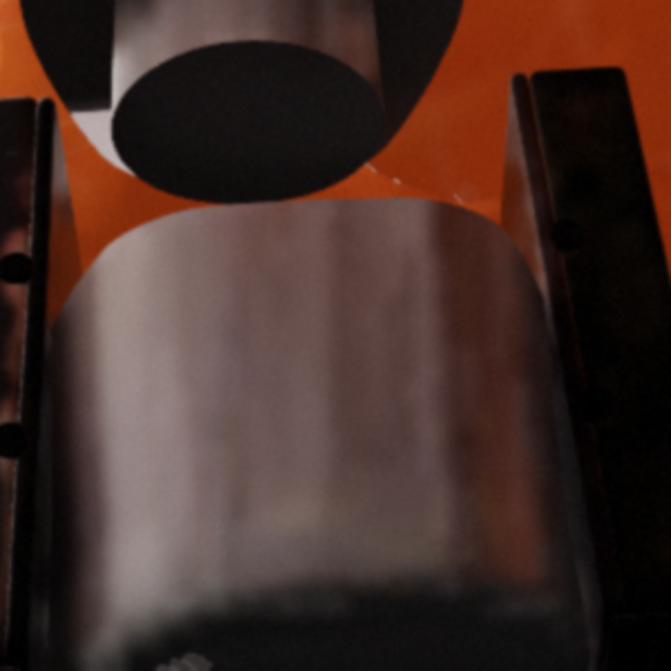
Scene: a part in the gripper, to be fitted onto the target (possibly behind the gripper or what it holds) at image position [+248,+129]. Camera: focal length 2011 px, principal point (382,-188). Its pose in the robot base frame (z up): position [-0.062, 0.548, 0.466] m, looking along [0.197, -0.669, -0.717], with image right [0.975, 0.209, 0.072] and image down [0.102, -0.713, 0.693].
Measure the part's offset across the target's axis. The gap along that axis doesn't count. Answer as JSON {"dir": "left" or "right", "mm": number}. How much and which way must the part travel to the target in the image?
{"dir": "left", "mm": 3}
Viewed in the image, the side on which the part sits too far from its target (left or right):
Right
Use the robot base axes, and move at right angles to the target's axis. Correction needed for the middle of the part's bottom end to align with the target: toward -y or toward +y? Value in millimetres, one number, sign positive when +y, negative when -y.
+2
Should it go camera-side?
Yes.
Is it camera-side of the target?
No.
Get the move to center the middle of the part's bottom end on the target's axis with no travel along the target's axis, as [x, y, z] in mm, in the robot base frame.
[-3.0, 2.2, 0.0]
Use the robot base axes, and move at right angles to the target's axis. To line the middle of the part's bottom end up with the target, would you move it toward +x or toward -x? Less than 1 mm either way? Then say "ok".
-x
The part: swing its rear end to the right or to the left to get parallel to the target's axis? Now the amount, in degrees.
Left, 0.8°
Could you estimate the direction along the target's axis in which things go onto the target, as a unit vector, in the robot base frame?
[0.00, 0.00, -1.00]
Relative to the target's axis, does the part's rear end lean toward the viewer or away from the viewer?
Away
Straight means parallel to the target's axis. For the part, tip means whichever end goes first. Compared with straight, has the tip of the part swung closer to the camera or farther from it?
closer
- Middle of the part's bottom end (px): (297,370)
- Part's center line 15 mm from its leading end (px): (312,622)
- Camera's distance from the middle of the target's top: 13.5 cm
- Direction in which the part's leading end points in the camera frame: [-0.08, -0.79, 0.61]
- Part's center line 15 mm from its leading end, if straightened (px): (308,609)
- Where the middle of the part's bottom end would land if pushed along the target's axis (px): (287,152)
